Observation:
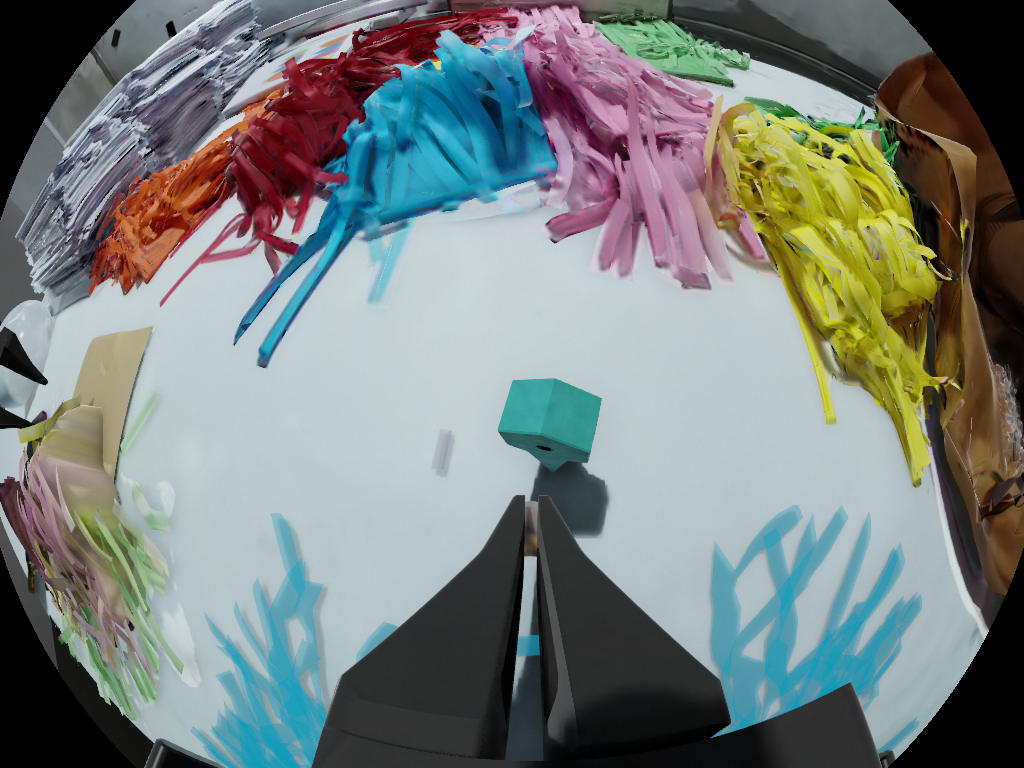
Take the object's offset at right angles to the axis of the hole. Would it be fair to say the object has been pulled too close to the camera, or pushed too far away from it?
pushed
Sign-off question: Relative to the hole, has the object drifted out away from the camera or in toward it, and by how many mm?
Out away from the camera, 6.8 mm
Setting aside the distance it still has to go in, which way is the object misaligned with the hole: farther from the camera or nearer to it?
Farther
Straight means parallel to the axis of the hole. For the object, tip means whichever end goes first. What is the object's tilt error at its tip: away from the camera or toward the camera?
The tip is off by 9° away from the camera.
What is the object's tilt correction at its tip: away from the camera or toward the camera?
The tip needs 9° toward the camera.
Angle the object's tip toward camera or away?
toward
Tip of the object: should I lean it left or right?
Right.
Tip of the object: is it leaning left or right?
Left.
